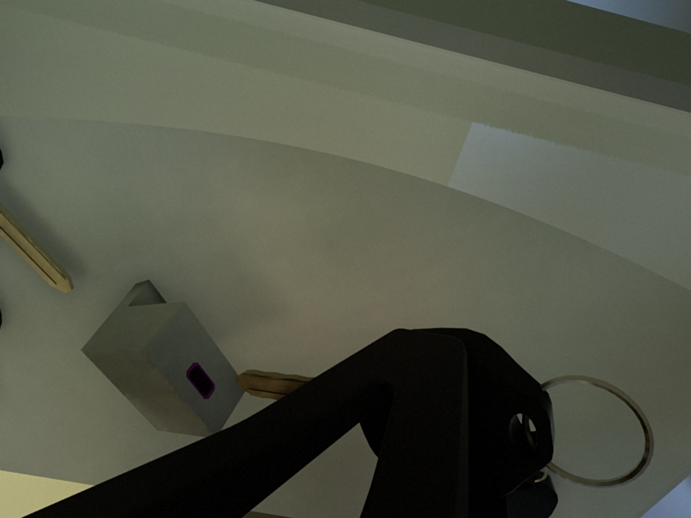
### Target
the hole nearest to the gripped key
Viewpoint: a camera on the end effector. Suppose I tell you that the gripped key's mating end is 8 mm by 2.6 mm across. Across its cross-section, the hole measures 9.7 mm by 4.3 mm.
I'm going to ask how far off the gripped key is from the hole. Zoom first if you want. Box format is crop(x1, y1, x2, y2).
crop(170, 300, 330, 460)
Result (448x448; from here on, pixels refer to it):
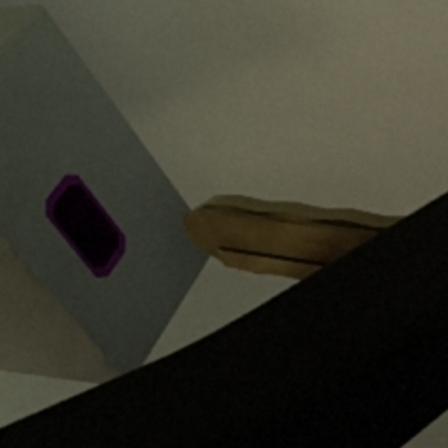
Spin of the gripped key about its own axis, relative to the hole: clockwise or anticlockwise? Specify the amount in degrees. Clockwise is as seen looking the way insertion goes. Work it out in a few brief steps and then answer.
Across its leading end, its midline runs from (184, 207) to (199, 244)
Matched to the hole, that would run from (181, 211) to (202, 241)
So it's rolled about 12° clockwise
Answer: Clockwise, 12 degrees
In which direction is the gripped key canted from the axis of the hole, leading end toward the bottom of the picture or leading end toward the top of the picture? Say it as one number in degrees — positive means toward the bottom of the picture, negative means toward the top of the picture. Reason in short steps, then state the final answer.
Leading end at (191, 226)
10 mm back along its center line: (268, 237)
If it were straight, that would be at (271, 229)
The difference has a component of 8.2 px toward the bottom of the picture
At about 11.2 px/mm, that's 8.2 / 11.2 = 0.7 mm
Its tail end leans asin(0.7 / 10) = 4° that way, so its leading end points toward the top of the picture
Answer: -4
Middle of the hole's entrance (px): (87, 226)
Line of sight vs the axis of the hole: 42 degrees
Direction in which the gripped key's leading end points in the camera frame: [-0.85, 0.05, 0.52]
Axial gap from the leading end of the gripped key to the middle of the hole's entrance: 14.4 mm
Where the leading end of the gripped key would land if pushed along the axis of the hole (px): (88, 221)
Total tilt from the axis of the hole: 4 degrees
